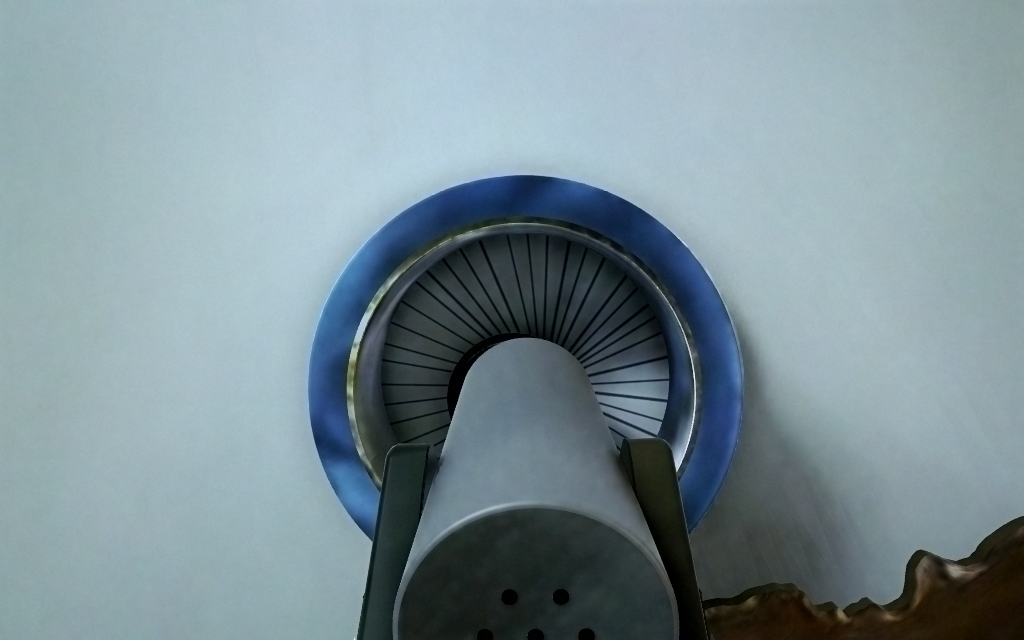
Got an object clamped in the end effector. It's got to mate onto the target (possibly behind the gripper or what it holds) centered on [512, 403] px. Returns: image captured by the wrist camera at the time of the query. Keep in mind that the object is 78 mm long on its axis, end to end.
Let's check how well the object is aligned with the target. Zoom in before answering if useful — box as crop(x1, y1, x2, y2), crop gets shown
crop(220, 130, 730, 640)
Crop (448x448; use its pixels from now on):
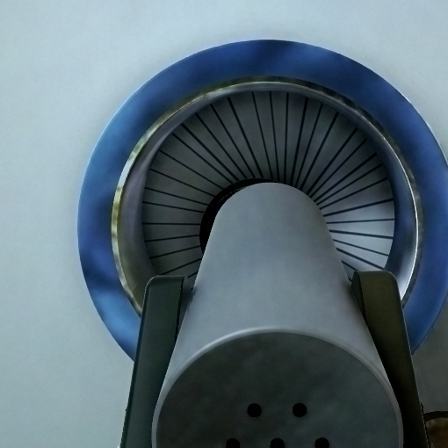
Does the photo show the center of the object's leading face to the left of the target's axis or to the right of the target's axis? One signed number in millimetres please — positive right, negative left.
3.6
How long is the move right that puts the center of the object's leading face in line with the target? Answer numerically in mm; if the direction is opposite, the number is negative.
-3.6
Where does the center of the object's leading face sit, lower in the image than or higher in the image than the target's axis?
Higher
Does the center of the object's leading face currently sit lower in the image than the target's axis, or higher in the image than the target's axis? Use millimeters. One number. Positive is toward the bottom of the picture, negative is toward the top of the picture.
-1.0
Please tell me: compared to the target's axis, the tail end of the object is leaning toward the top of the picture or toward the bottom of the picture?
Down
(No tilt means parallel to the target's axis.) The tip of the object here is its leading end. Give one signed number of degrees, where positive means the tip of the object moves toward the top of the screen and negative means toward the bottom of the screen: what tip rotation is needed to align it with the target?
-8
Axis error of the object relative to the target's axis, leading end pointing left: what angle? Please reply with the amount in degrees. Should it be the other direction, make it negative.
1
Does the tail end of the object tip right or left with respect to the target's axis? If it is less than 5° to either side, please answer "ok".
ok
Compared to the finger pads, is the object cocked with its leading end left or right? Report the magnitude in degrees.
1° left
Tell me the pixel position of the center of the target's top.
(256, 240)
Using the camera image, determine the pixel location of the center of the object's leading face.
(269, 239)
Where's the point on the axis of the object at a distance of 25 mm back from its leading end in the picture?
(270, 275)
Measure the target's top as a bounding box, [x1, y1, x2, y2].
[203, 187, 309, 292]
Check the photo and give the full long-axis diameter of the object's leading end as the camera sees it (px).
117
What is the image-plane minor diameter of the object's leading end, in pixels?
111
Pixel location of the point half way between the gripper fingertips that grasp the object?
(273, 294)
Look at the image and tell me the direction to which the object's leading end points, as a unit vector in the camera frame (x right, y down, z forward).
[0.01, -0.19, 0.98]
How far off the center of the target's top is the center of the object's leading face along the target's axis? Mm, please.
Hard to tell when looking along the axis: about 0 to 11 mm. A side view would settle it.
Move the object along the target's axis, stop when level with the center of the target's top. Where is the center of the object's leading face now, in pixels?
(269, 237)
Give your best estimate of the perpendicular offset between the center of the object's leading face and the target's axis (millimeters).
3.7
